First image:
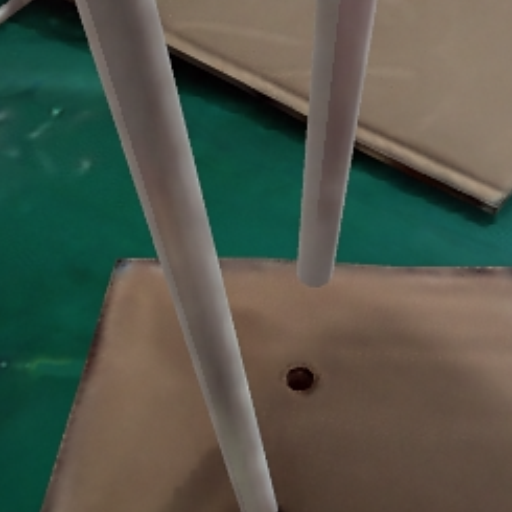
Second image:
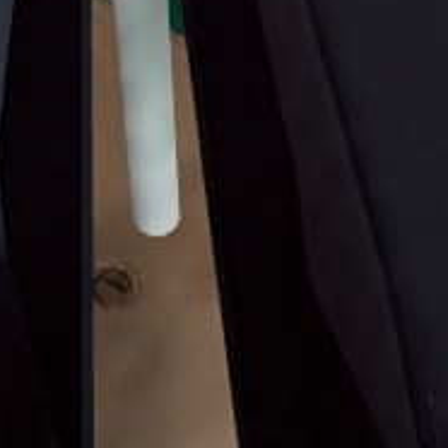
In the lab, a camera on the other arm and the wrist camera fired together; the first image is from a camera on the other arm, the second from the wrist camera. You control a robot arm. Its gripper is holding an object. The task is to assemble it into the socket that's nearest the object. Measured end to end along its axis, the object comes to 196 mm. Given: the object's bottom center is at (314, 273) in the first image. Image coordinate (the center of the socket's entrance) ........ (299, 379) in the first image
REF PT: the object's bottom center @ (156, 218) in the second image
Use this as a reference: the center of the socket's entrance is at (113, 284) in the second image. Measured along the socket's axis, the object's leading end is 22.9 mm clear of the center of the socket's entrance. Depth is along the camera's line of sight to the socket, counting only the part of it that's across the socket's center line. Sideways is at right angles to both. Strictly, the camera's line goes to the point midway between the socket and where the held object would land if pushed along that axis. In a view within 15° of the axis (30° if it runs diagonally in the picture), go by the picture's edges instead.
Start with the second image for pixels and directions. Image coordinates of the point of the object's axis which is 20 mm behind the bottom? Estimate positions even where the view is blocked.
(148, 113)
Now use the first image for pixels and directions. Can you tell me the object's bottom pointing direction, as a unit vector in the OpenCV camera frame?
[-0.03, 0.41, 0.91]
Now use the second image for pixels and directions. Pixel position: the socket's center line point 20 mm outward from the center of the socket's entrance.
(153, 209)
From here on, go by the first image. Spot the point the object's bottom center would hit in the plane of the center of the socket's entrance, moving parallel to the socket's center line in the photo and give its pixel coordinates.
(314, 375)
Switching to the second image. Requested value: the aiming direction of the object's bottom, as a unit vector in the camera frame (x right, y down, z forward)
[0.08, 0.61, 0.79]
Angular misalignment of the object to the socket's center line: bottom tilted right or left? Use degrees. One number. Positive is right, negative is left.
15.3
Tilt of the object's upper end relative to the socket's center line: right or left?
Left
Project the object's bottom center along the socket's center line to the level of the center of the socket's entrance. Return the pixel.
(110, 303)
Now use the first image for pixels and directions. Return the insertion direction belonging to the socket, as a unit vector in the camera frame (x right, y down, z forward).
[0.03, 0.63, 0.77]
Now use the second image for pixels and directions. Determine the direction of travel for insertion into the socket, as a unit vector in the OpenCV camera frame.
[-0.19, 0.55, 0.82]
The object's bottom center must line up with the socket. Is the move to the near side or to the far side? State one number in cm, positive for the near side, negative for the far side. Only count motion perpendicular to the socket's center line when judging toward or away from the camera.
-0.23
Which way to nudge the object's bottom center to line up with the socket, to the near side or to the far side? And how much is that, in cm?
0.23 cm to the far side
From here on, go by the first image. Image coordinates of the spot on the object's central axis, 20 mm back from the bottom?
(324, 185)
